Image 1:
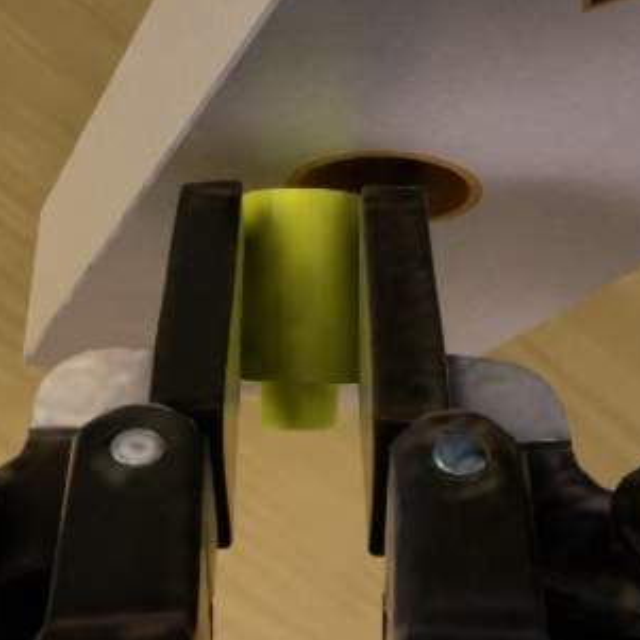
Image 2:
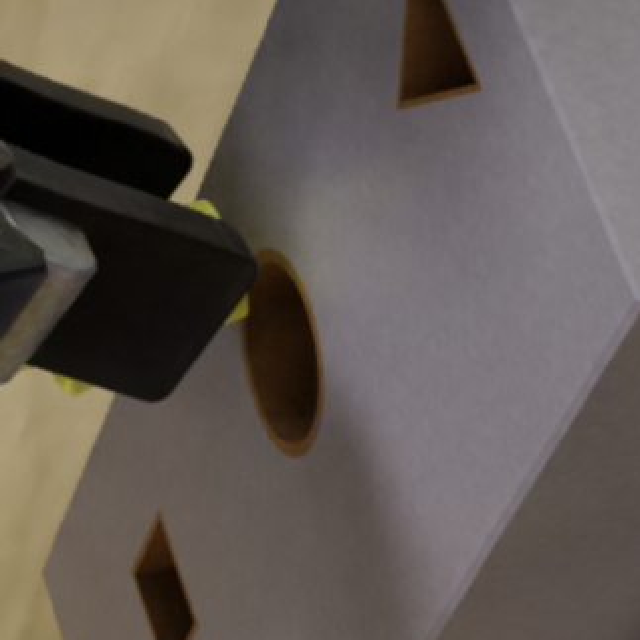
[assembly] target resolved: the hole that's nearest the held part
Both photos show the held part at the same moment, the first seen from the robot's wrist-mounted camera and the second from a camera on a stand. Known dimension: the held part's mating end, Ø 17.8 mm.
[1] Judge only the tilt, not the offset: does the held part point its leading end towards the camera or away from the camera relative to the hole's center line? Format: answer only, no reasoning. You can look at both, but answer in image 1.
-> Towards
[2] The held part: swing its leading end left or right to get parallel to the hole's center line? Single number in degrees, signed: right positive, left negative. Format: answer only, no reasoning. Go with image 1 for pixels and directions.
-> 1.2
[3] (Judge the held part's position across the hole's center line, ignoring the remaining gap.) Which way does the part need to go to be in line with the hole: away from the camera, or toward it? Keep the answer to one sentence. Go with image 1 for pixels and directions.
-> It needs to go away from the camera.
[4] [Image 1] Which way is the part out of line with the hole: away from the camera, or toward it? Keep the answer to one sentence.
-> It is out of line toward the camera.
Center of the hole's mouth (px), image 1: (383, 191)
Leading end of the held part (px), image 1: (303, 197)
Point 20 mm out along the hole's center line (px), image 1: (380, 342)
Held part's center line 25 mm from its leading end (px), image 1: (300, 405)
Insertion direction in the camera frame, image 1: [0.05, -0.91, 0.41]
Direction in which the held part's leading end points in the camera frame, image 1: [0.02, -0.98, 0.17]
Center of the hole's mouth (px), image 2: (280, 353)
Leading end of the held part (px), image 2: (223, 257)
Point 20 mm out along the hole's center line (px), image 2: (118, 378)
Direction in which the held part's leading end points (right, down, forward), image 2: [0.87, -0.33, 0.36]
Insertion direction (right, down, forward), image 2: [0.86, -0.12, 0.50]
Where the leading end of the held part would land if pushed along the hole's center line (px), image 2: (257, 253)
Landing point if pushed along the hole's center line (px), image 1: (305, 165)
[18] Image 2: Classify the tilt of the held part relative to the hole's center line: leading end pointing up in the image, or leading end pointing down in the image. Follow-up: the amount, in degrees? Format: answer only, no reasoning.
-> Up, 11.7 deg
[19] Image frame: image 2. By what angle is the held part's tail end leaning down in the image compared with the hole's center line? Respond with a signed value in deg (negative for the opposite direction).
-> 11.7
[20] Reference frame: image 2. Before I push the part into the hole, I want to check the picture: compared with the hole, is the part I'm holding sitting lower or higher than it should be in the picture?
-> higher
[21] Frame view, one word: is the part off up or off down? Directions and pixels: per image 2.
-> up
